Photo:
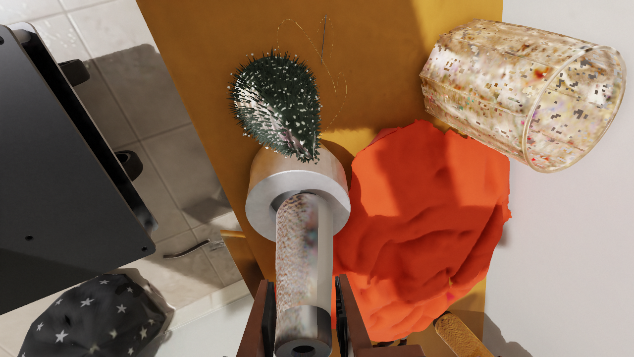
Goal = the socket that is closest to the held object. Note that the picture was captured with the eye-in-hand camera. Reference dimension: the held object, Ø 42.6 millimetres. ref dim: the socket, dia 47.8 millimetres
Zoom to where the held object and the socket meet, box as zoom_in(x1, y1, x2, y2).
zoom_in(190, 87, 460, 357)
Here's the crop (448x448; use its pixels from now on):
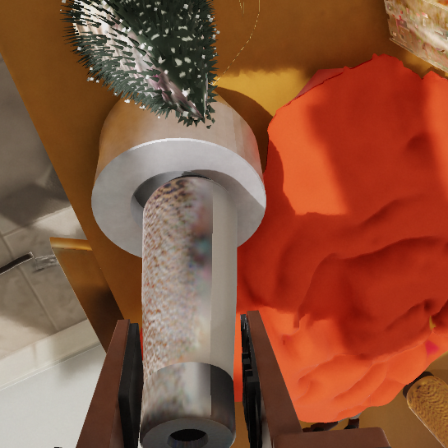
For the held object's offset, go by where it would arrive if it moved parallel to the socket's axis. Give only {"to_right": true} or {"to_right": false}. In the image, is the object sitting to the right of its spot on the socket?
{"to_right": true}
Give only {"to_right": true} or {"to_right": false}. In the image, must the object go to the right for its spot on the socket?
{"to_right": false}
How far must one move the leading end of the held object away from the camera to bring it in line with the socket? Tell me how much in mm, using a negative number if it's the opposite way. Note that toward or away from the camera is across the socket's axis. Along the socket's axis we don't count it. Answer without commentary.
10
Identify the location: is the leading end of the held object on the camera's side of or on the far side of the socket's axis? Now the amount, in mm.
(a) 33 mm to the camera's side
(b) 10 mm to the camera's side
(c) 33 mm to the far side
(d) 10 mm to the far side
b
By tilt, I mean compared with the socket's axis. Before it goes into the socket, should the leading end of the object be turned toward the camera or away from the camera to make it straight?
toward
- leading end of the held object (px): (190, 200)
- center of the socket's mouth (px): (179, 208)
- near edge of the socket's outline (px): (179, 170)
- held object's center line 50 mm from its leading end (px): (190, 284)
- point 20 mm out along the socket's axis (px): (179, 238)
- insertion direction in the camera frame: [-0.04, -0.63, 0.78]
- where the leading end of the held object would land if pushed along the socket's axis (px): (190, 192)
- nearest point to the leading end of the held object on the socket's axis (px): (179, 215)
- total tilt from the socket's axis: 2°
